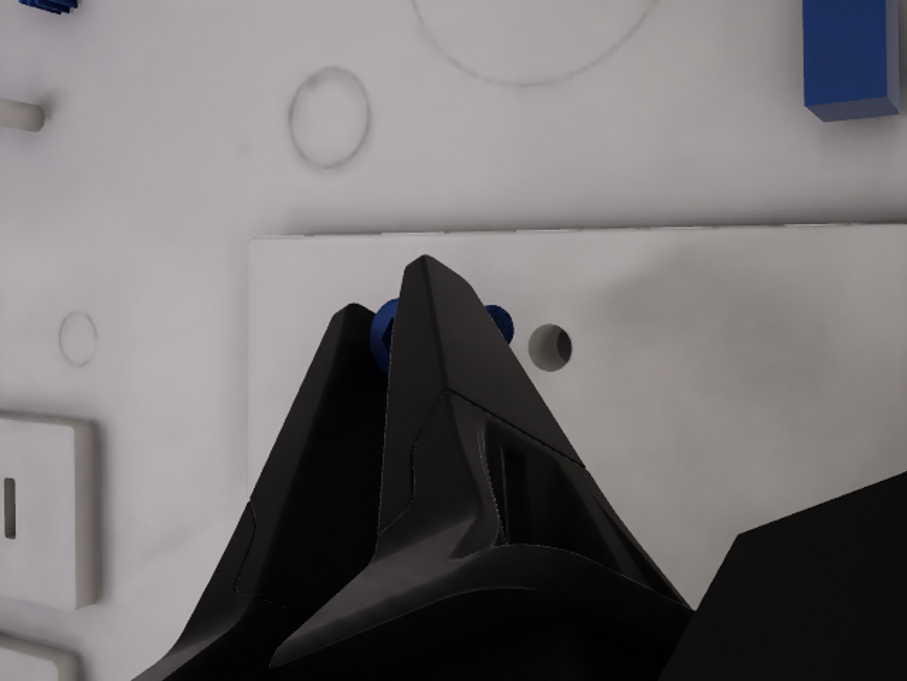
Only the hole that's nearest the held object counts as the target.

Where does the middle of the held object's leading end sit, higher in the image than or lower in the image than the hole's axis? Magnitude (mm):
4 mm higher
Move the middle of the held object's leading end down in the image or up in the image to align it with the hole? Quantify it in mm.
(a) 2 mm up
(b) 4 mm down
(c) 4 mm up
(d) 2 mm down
b
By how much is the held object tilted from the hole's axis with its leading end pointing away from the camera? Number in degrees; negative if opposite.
-3
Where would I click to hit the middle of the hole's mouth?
[549, 347]
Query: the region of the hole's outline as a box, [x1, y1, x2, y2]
[528, 324, 571, 371]
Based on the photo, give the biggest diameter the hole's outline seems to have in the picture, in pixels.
47
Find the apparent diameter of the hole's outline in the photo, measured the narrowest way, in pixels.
43
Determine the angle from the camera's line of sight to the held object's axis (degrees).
30
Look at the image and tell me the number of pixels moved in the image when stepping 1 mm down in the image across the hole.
5.2
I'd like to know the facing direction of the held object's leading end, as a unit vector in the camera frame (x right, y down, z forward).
[0.53, -0.07, 0.84]
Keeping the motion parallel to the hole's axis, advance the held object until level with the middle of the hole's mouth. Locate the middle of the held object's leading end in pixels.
[546, 324]
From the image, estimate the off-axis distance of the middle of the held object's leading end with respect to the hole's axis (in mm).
4
